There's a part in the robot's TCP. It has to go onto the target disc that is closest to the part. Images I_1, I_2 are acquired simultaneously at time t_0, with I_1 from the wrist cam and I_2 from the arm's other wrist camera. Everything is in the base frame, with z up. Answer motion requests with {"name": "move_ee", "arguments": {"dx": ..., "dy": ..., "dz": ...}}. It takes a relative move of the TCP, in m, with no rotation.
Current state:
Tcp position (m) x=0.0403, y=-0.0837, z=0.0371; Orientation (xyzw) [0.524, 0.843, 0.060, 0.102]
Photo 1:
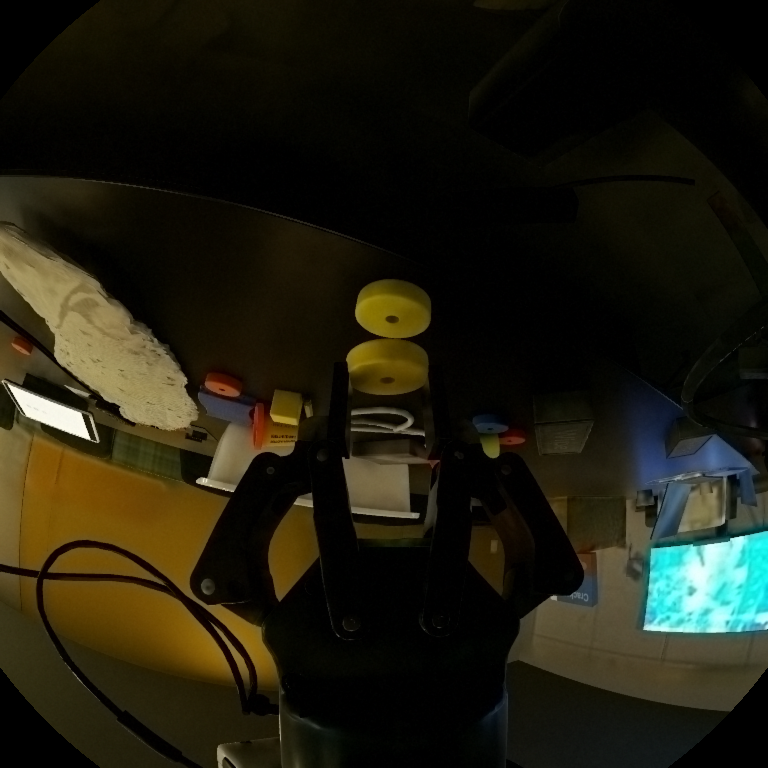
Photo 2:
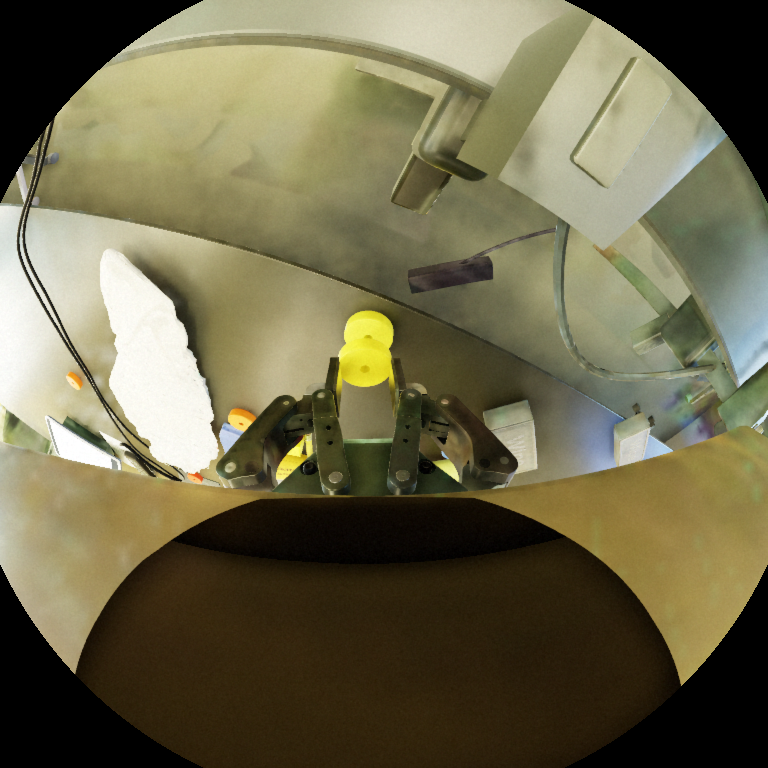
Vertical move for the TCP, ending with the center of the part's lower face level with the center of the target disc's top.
{"name": "move_ee", "arguments": {"dx": 0.0000, "dy": 0.0000, "dz": -0.0208}}
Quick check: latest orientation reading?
[0.524, 0.843, 0.060, 0.102]
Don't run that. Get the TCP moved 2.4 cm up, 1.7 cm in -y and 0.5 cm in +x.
{"name": "move_ee", "arguments": {"dx": 0.0050, "dy": -0.0170, "dz": 0.0240}}
